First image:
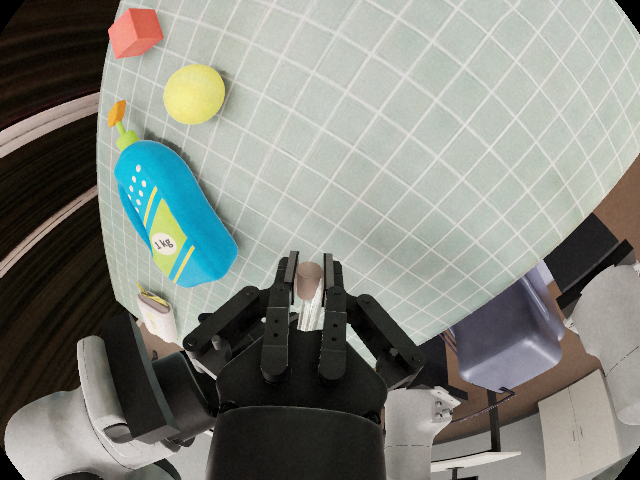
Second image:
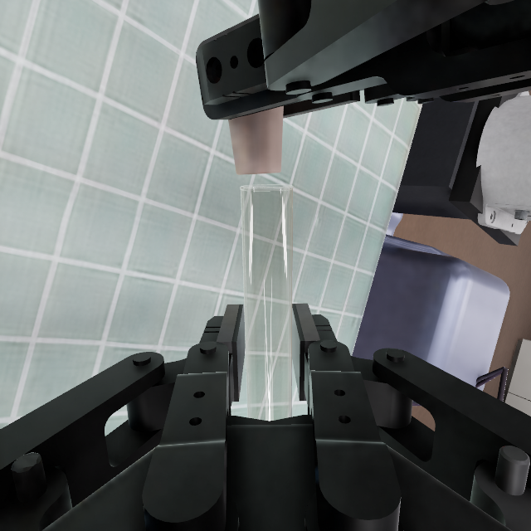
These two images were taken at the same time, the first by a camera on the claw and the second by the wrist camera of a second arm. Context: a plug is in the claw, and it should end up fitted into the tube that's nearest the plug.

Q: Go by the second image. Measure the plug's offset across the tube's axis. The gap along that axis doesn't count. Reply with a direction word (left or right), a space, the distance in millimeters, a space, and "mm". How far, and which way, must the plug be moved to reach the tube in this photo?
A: right 3 mm
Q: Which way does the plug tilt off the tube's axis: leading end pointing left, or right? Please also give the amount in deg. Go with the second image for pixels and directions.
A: Right, 2°
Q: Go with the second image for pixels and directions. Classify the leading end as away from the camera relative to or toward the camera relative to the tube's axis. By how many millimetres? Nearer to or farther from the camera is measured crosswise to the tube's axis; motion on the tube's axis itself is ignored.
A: Toward, 7 mm
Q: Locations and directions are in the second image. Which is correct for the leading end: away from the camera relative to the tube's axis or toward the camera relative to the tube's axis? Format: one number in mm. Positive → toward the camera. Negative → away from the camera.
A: +7
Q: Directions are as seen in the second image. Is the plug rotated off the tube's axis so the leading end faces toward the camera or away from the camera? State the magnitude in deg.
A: Toward, 2°
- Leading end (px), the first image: (305, 293)
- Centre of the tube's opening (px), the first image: (313, 295)
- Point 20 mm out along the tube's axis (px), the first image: (317, 280)
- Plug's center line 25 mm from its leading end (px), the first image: (309, 271)
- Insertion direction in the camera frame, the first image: [-0.15, 0.77, 0.62]
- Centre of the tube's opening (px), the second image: (266, 185)
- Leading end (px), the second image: (258, 173)
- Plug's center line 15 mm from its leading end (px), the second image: (256, 127)
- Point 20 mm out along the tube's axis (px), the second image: (265, 127)
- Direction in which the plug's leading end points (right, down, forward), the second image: [0.06, 0.97, 0.23]
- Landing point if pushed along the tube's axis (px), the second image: (259, 187)
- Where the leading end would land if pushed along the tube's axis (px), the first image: (305, 297)
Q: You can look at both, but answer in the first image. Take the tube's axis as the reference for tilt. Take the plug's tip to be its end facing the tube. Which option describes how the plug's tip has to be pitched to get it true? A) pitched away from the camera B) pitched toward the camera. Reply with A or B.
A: A
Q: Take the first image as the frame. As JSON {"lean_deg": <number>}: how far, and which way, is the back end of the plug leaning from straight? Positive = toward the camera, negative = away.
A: {"lean_deg": -3}
